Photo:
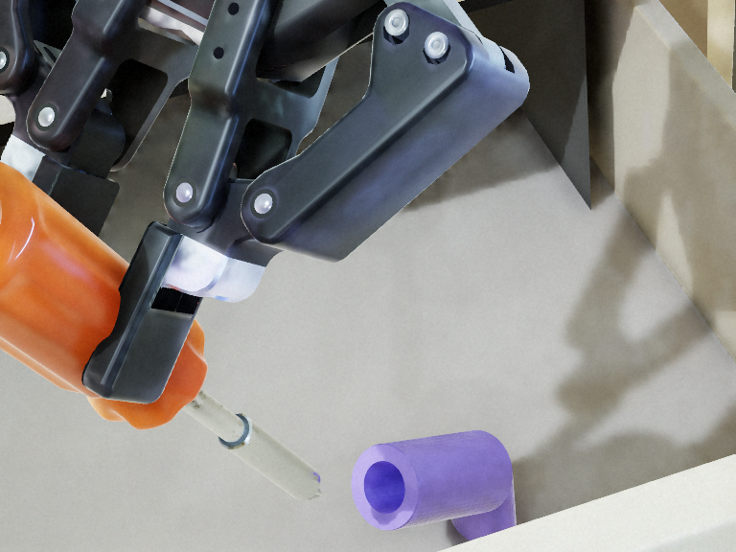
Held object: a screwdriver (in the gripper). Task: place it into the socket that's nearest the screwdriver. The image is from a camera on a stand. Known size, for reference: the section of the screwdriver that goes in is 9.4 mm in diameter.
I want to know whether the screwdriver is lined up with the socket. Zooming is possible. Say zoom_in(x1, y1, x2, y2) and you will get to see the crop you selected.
zoom_in(200, 282, 470, 552)
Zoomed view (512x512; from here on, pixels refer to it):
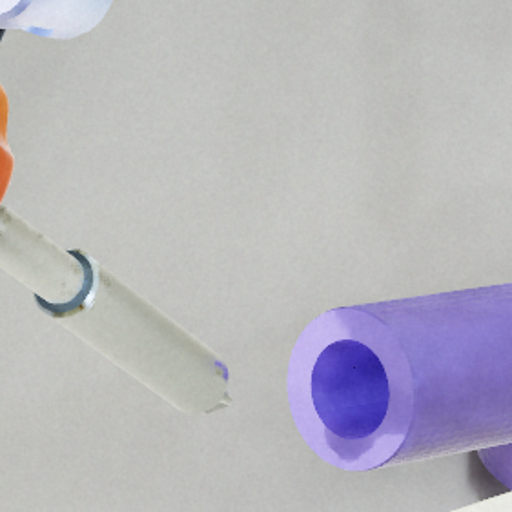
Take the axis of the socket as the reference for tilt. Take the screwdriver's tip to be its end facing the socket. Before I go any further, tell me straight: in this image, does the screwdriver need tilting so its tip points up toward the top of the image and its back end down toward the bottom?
Yes
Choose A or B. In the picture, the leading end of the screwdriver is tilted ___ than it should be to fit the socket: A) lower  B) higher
A
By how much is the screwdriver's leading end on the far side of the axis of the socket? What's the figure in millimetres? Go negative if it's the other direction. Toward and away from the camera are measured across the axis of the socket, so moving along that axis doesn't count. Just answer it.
-1.6
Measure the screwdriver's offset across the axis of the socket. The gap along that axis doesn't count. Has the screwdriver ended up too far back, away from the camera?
No
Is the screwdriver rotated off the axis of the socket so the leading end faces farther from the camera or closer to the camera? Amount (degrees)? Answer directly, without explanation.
farther, 21.5°
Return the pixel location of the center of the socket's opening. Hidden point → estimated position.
[349, 389]
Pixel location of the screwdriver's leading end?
[227, 403]
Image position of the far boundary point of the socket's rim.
[311, 395]
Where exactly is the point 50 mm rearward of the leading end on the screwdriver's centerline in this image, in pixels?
[87, 299]
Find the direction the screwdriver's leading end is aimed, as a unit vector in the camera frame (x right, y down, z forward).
[0.35, 0.36, 0.87]
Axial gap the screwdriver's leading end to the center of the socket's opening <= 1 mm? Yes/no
no
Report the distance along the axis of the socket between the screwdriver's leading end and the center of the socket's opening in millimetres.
29.2 mm
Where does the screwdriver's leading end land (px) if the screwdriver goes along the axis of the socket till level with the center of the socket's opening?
[357, 382]
